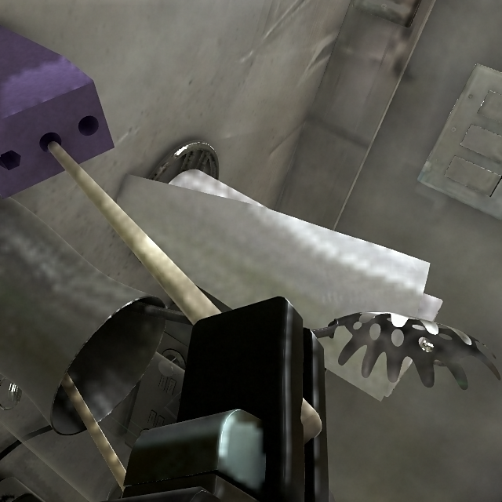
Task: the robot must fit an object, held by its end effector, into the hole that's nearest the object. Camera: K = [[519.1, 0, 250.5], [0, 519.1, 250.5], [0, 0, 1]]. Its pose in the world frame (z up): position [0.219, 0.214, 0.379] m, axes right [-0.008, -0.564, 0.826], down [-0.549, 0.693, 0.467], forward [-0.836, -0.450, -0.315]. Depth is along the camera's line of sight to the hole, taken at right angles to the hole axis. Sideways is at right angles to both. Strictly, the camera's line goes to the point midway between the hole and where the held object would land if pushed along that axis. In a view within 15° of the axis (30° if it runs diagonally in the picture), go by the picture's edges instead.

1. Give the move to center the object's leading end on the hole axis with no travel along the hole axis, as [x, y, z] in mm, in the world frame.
[1.7, 0.0, -0.3]

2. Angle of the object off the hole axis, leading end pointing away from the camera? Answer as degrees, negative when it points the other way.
17

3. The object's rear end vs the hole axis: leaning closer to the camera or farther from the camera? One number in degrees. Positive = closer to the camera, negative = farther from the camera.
17

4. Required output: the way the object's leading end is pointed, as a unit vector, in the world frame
[-0.45, -0.34, -0.83]

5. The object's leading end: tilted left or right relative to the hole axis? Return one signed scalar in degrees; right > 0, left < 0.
0

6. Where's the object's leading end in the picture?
[52, 146]

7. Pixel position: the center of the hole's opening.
[50, 142]

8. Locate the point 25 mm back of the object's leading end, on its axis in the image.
[63, 157]

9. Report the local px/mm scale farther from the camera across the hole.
1.8

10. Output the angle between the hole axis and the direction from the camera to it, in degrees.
32

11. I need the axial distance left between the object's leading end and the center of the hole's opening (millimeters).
0.9

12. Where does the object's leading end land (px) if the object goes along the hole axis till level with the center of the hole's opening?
[52, 145]

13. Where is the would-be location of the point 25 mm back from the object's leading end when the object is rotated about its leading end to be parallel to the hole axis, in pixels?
[73, 168]
